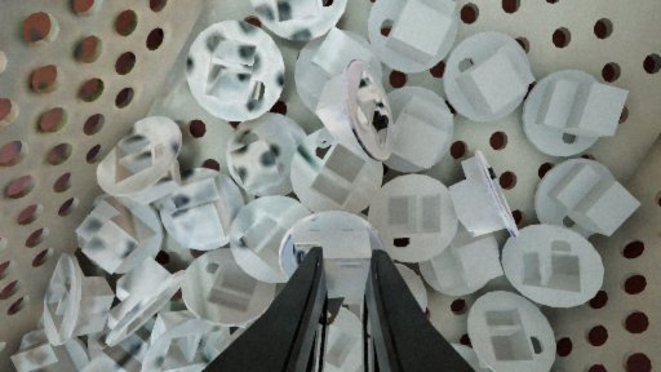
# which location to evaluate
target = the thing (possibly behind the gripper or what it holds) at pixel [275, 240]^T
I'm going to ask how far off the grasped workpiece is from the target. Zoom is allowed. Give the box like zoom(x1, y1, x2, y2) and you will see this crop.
zoom(210, 52, 530, 372)
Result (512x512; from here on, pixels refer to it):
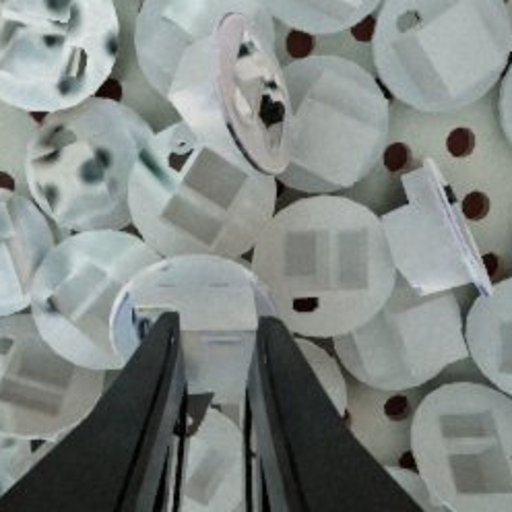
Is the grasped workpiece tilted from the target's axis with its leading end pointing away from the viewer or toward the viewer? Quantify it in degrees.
Toward, 16°
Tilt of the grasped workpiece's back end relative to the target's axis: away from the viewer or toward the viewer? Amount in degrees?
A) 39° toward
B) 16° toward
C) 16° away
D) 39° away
C
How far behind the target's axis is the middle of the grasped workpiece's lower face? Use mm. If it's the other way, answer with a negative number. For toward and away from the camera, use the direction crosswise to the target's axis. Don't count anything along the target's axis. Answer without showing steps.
-4
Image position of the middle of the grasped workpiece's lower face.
(194, 323)
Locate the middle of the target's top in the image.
(103, 301)
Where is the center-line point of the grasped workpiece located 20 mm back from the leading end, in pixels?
(196, 394)
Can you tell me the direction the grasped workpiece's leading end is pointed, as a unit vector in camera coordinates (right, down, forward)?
[-0.01, -0.42, 0.91]
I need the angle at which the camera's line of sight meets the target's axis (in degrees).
19°
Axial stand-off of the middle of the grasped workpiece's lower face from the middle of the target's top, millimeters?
16 mm
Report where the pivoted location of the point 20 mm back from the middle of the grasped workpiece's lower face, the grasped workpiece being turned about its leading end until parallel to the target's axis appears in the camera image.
(197, 364)
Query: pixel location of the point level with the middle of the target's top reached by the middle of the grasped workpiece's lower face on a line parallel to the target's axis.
(192, 299)
